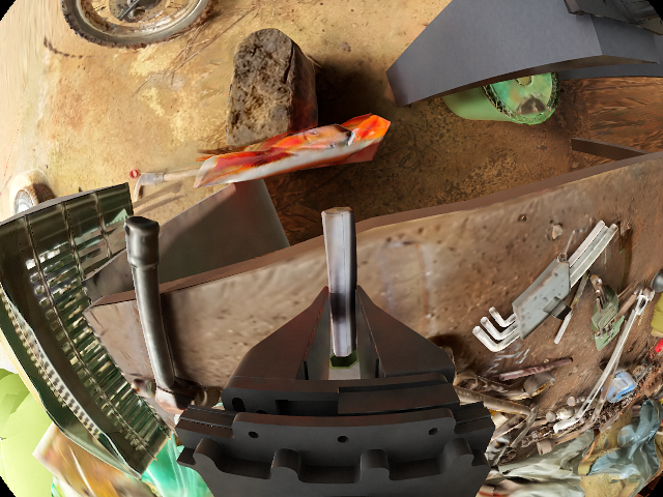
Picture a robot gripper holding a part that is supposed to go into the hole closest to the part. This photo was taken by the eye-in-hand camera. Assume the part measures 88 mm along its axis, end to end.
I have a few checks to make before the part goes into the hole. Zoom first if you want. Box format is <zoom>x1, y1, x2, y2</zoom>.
<zoom>290, 280, 410, 400</zoom>
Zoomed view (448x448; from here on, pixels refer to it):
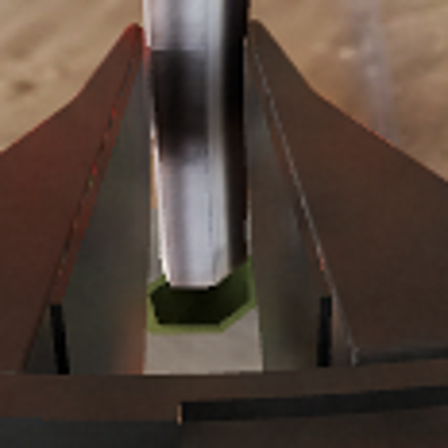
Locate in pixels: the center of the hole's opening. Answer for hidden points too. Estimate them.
(204, 293)
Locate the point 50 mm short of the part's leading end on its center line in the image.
(193, 16)
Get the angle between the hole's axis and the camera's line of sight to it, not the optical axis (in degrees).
44°
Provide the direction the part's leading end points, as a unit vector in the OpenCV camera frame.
[0.06, 0.88, 0.46]
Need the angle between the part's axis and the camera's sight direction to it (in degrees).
41°
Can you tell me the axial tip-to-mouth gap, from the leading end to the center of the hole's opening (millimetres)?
3 mm
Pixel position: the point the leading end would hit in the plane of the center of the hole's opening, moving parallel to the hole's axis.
(204, 278)
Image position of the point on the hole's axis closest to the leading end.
(204, 281)
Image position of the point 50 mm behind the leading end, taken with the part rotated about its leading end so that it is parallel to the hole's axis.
(195, 2)
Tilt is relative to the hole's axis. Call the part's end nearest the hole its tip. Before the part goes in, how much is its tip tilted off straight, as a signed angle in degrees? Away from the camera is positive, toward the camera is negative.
+4°
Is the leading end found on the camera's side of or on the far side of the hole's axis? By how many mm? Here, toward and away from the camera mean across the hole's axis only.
Far side, 3 mm
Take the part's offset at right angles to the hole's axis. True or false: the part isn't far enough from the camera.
False
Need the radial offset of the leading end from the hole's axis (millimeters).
3 mm
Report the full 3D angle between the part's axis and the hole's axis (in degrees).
4°
